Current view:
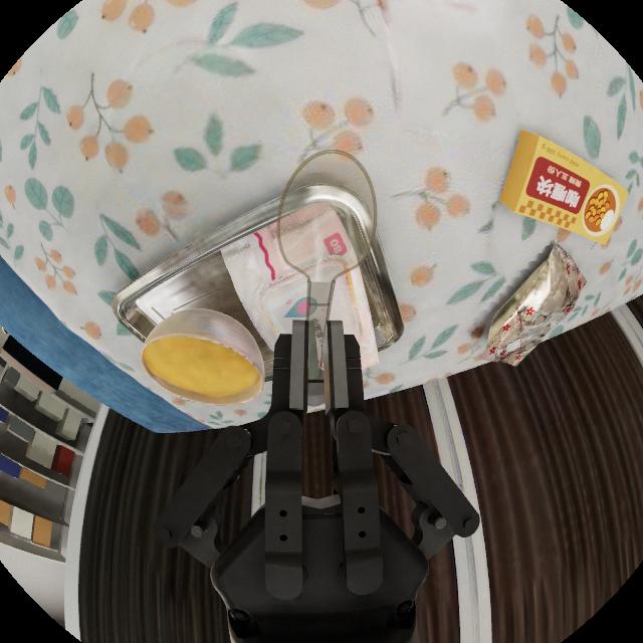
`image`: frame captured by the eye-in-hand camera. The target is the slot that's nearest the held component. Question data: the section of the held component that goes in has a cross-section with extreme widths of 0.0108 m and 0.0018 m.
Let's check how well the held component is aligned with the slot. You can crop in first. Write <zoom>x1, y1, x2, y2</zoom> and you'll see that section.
<zoom>250, 310, 360, 420</zoom>
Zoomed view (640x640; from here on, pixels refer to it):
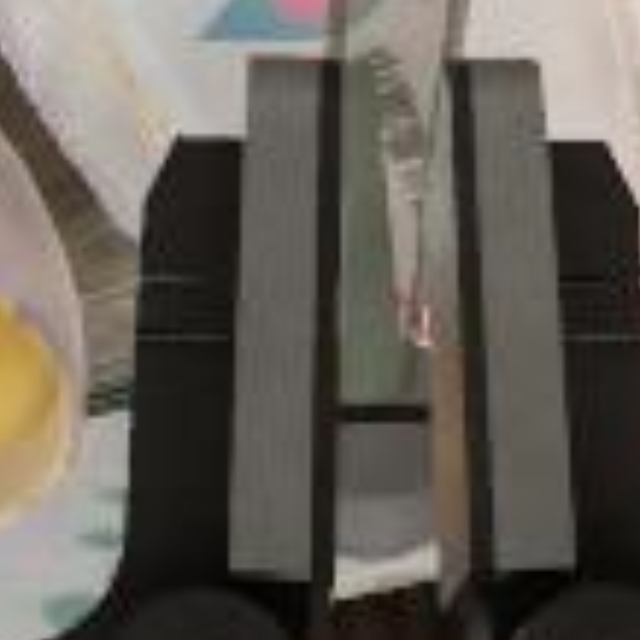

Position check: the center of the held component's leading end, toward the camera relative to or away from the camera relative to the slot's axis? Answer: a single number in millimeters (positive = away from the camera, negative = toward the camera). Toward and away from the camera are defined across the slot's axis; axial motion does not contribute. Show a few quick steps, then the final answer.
Leading end at (358, 400), slot at (377, 413)
Gap along the axis ≈ 1.6 mm
Pushed straight in, it lands at (357, 408)
Its miss has a component of 2.3 px away from the camera
Scale that way ≈ 8.13 px/mm
Offset = 2.3 / 8.13 = 0.3 mm
So: 0.3

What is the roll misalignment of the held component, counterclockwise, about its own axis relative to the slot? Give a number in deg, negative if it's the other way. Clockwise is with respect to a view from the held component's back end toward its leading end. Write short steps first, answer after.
Across its leading end, its midline runs from (320, 400) to (395, 401)
Matched to the slot, that would run from (320, 401) to (395, 400)
So it's rolled about 1° clockwise
So: -1

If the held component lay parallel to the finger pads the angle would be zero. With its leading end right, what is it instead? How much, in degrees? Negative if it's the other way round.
0

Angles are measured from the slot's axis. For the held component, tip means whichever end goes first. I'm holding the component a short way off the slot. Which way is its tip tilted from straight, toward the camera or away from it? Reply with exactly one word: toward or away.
away

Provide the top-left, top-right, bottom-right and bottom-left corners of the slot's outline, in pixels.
(322, 403), (430, 402), (432, 422), (323, 423)

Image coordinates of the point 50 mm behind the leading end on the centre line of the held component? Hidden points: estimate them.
(383, 143)

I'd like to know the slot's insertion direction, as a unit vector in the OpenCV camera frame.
[-0.08, 0.68, 0.73]

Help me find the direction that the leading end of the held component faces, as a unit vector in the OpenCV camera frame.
[-0.07, 0.58, 0.81]

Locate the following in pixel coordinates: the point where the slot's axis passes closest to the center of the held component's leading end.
(378, 405)
